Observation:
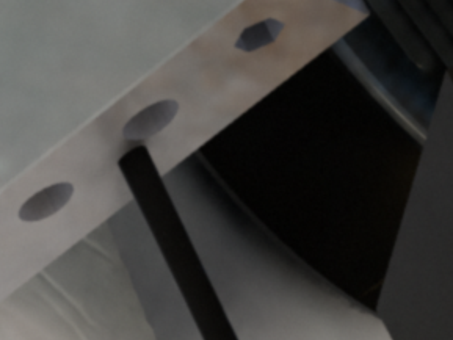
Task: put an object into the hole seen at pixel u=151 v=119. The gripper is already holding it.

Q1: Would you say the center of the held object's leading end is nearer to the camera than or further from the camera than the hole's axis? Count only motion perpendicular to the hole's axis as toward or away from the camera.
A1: Further

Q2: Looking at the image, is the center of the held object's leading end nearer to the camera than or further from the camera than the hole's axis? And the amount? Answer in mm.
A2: Further, 6.8 mm

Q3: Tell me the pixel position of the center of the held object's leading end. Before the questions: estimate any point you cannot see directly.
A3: (132, 156)

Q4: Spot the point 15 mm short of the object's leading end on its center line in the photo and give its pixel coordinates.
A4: (173, 240)

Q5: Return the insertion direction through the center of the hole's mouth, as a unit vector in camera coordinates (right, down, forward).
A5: [-0.38, -0.79, 0.48]

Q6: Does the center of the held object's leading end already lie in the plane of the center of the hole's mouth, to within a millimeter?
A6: Yes

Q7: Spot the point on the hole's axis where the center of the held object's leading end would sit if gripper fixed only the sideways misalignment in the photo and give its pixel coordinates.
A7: (152, 121)

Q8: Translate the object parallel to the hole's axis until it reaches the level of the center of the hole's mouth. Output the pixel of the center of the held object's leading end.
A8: (131, 154)

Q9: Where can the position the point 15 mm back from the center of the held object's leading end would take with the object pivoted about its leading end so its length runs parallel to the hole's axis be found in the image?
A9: (173, 241)
